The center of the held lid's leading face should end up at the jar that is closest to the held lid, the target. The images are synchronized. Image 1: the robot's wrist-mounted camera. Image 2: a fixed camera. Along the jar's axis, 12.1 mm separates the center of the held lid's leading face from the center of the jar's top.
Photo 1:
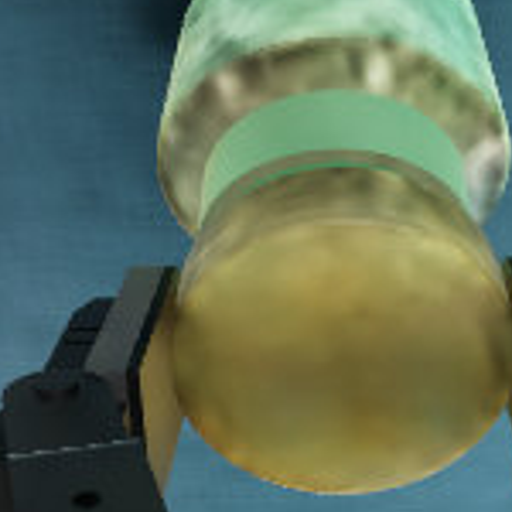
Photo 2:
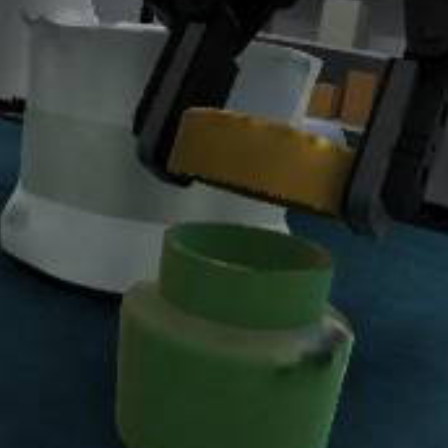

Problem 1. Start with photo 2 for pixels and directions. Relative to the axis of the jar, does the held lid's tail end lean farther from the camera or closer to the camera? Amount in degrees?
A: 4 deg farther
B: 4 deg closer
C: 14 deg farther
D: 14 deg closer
C
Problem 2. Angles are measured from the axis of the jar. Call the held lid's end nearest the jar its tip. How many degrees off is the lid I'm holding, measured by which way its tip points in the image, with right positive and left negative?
-6°
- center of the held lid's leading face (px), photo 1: (341, 309)
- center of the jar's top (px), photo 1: (336, 251)
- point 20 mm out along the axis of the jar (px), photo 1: (338, 355)
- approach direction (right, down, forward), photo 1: [-0.02, -0.59, 0.81]
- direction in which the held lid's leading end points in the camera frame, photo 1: [-0.02, -0.36, 0.93]
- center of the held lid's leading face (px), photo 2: (261, 197)
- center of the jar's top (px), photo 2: (249, 245)
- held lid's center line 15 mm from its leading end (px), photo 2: (278, 136)
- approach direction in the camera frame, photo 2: [-0.18, 0.96, 0.20]
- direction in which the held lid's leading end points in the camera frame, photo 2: [-0.26, 0.96, -0.05]
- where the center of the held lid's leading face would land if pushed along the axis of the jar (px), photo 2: (253, 245)
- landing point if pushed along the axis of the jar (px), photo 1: (340, 248)
